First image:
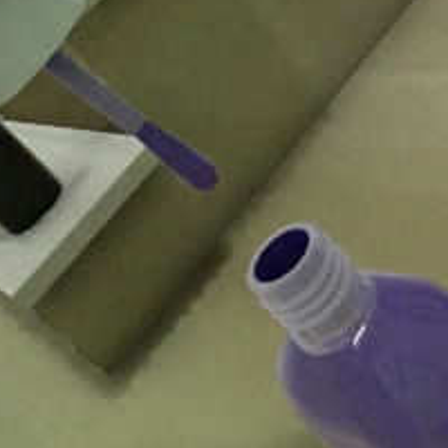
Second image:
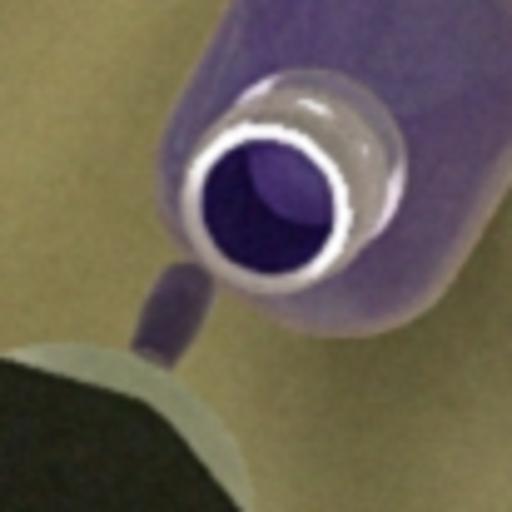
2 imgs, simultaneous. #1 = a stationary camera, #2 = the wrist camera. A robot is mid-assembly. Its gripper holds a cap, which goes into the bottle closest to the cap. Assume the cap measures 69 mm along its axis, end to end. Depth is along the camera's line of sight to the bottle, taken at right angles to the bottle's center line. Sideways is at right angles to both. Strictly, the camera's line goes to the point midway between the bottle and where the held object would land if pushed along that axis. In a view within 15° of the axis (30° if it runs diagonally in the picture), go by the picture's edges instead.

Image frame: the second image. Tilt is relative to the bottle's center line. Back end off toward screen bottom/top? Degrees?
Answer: Toward screen bottom, 6°
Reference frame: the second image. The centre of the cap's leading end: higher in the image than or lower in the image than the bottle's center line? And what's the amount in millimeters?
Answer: Lower, 1.2 mm
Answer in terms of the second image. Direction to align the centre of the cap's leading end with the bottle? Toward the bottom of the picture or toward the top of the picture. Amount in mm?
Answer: Up, 1.2 mm
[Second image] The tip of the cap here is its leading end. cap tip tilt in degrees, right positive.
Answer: -5
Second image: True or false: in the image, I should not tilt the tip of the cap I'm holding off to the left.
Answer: True
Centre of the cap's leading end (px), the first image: [211, 182]
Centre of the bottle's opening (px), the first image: [280, 254]
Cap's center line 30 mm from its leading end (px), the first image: [22, 36]
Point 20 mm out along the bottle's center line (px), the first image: [184, 152]
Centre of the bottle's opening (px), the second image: [267, 207]
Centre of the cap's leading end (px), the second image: [188, 283]
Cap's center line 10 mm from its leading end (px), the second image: [155, 352]
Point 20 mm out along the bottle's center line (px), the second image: [180, 294]
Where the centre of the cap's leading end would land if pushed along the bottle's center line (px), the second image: [247, 224]
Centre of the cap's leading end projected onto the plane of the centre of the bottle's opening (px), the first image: [275, 250]
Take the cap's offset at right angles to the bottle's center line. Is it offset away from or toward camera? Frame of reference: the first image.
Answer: Away
